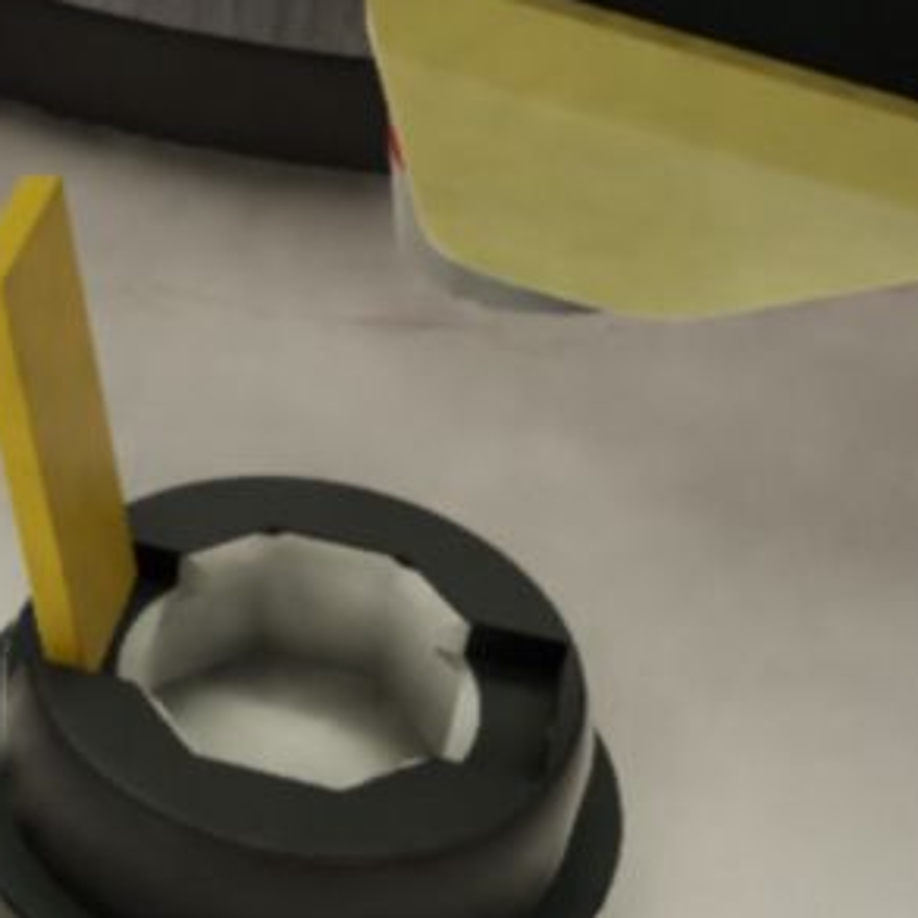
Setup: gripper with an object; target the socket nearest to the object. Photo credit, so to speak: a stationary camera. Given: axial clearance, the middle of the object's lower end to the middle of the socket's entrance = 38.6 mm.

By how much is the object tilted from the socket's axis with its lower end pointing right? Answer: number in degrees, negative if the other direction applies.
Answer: 13
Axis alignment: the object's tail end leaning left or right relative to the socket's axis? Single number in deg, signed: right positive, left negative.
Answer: -13
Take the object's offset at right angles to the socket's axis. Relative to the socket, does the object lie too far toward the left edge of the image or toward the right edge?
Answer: It lies too far toward the right edge.
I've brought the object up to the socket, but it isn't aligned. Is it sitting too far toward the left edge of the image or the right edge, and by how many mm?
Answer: The right edge, 10 mm
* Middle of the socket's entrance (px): (329, 655)
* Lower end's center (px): (577, 219)
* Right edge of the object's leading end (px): (764, 217)
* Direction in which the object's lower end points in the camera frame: [0.18, 0.75, 0.64]
